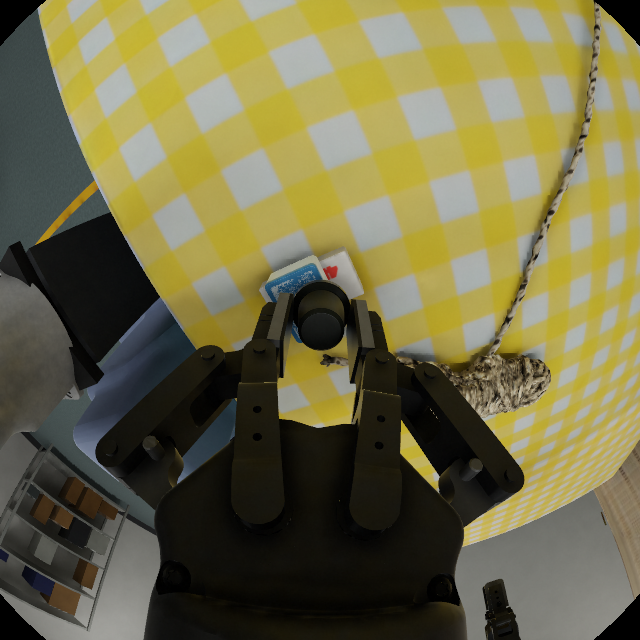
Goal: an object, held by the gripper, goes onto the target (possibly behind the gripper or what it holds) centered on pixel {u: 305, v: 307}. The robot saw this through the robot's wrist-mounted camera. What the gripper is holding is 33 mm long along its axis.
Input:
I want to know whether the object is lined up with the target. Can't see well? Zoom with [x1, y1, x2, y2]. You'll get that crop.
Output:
[210, 220, 420, 430]
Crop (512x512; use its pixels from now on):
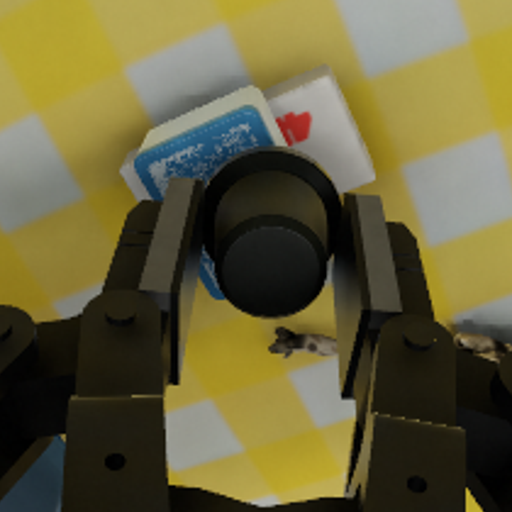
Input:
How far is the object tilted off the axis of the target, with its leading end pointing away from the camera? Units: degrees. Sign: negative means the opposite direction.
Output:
+10
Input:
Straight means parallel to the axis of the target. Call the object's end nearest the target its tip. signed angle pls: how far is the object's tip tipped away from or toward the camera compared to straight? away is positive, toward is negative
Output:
+10°
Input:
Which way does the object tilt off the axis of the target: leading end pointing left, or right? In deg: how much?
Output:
0 degrees
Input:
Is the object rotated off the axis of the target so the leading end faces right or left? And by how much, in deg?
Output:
0 degrees
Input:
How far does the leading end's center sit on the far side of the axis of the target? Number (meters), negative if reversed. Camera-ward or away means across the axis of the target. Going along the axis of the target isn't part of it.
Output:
-0.0034
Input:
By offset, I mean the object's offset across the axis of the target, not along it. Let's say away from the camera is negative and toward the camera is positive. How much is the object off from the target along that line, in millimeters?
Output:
+3.4 mm
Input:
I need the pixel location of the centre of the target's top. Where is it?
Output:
(232, 212)
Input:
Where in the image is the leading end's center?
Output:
(270, 212)
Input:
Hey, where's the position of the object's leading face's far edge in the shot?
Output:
(263, 276)
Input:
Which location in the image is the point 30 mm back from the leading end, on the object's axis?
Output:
(270, 265)
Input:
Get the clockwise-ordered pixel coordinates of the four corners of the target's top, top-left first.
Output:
(127, 161), (254, 104), (332, 261), (214, 305)
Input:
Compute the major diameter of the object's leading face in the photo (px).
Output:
140 px
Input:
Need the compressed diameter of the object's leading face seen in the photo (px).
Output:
132 px
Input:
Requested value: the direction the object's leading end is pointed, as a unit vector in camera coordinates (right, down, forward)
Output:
[0.00, -0.36, 0.93]
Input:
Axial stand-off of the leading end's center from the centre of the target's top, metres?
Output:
0.0045 m
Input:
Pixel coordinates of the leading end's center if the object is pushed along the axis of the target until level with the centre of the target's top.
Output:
(270, 203)
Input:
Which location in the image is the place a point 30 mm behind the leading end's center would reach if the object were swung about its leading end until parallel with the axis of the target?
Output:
(266, 289)
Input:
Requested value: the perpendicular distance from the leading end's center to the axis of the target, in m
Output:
0.0091 m
